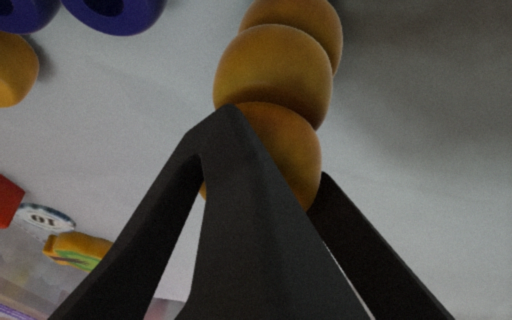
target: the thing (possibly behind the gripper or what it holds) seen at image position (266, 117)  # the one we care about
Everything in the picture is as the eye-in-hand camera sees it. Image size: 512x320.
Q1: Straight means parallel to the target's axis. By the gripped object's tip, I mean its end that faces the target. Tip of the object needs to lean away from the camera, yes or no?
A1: No

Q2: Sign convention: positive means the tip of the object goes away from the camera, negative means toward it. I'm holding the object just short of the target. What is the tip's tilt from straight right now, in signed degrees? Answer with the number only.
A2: 4

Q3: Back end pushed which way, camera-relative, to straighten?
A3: Away from the camera.

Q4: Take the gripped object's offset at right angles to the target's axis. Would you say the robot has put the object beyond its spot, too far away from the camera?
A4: Yes
